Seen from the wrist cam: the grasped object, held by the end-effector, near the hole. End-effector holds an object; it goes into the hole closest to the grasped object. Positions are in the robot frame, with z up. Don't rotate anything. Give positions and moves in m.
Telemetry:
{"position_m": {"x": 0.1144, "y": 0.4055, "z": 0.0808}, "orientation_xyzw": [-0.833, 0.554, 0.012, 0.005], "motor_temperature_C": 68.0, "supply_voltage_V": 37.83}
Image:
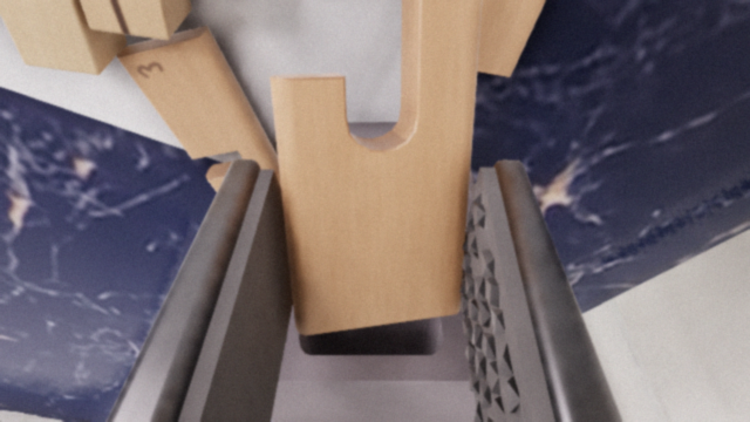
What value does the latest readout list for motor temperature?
68.0 C

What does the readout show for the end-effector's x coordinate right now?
0.1144
